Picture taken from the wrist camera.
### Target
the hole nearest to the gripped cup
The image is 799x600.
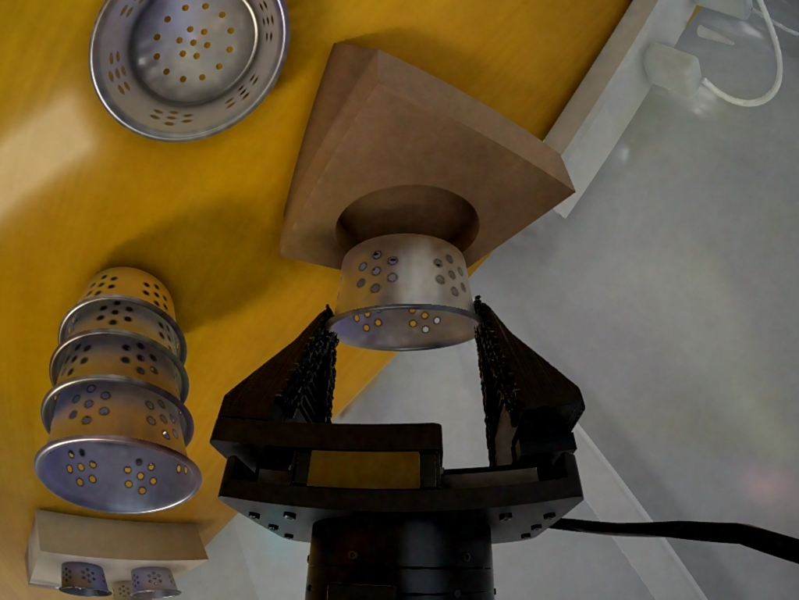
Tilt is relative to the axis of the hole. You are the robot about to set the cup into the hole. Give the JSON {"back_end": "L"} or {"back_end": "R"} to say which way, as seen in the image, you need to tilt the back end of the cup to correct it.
{"back_end": "R"}
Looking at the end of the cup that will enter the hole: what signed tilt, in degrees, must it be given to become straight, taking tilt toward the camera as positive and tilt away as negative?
-5°
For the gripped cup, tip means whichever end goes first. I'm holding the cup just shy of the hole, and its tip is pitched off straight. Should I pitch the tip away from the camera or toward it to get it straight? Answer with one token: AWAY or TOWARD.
AWAY
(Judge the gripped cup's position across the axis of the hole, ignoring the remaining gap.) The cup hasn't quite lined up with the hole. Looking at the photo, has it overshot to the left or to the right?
It has overshot to the left.
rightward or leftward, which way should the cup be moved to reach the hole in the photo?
rightward
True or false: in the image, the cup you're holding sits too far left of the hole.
True
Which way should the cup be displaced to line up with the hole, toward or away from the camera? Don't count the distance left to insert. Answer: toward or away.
toward
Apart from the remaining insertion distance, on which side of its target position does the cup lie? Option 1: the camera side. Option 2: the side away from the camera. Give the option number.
2
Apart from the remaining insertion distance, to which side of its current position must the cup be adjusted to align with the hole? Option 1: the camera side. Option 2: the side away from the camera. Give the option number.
1
